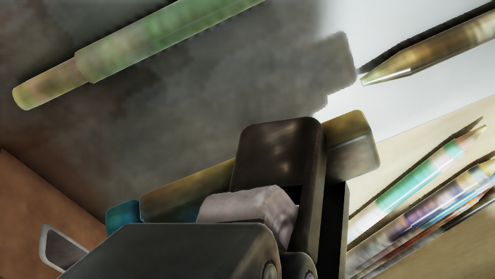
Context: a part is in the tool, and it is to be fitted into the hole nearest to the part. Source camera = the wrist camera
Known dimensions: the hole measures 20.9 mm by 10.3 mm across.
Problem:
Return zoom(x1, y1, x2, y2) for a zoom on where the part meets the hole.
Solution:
zoom(10, 49, 240, 279)
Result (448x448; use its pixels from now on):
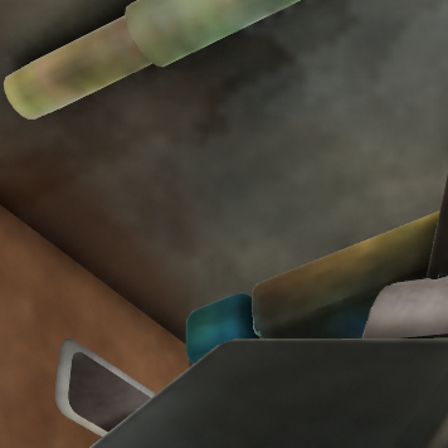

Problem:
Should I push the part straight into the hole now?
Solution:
Not yet. Twist the part 4° clockwise, as seen from its tail end. Then guide it straight in.

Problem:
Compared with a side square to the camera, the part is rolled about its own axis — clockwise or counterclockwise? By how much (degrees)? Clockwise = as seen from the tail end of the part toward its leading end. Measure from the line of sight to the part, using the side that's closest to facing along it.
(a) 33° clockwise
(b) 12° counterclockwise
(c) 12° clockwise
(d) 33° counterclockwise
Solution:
a
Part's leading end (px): (217, 361)
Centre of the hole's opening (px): (117, 405)
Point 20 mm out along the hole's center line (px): (231, 357)
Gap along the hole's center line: 0.0178 m
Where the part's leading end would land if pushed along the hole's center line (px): (116, 404)
